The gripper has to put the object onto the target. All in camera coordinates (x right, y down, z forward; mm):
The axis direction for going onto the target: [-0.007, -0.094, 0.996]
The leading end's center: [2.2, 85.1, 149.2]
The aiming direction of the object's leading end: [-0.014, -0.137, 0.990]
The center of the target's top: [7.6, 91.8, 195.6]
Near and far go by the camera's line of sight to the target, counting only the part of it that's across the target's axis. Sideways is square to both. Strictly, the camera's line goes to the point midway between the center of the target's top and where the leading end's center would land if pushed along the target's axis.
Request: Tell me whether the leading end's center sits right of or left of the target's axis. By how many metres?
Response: left, 0.0050 m
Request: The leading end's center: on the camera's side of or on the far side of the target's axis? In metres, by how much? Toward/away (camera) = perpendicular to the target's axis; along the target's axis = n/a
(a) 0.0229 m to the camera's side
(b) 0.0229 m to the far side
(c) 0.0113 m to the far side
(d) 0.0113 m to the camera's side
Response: d
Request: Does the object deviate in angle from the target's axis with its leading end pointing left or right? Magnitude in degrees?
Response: 0 degrees
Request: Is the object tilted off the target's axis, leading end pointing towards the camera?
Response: yes
